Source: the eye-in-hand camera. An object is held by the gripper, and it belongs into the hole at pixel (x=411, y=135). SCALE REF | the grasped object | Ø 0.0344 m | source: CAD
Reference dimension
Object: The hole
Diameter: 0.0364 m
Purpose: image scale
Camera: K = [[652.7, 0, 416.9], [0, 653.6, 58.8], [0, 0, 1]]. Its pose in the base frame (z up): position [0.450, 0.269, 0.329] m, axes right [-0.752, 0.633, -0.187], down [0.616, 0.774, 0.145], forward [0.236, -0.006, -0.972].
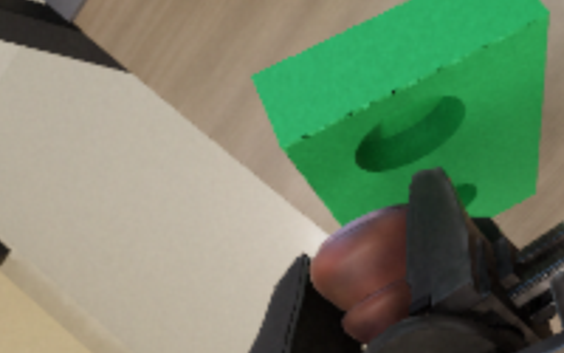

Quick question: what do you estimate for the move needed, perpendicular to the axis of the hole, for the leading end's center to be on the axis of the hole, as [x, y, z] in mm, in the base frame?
[-15.9, 10.7, -17.5]
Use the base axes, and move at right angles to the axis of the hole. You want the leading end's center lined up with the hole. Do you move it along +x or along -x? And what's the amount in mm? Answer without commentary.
-x, 15.9 mm
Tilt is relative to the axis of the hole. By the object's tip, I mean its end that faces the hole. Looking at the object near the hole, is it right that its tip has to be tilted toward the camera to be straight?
No
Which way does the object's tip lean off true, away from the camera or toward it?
Toward
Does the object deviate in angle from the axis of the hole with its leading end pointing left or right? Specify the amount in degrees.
right, 1°
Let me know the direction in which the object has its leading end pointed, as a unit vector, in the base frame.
[-0.05, -0.88, -0.47]
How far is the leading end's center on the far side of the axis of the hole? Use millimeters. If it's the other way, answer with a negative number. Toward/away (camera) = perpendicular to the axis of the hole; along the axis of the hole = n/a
-12.3
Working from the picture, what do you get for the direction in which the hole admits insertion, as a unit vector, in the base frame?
[0.00, -0.85, -0.52]
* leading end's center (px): (366, 230)
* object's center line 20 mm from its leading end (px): (399, 304)
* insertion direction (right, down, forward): [-0.44, -0.74, 0.51]
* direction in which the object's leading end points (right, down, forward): [-0.43, -0.78, 0.45]
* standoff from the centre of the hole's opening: 23.9 mm
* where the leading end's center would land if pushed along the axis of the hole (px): (331, 155)
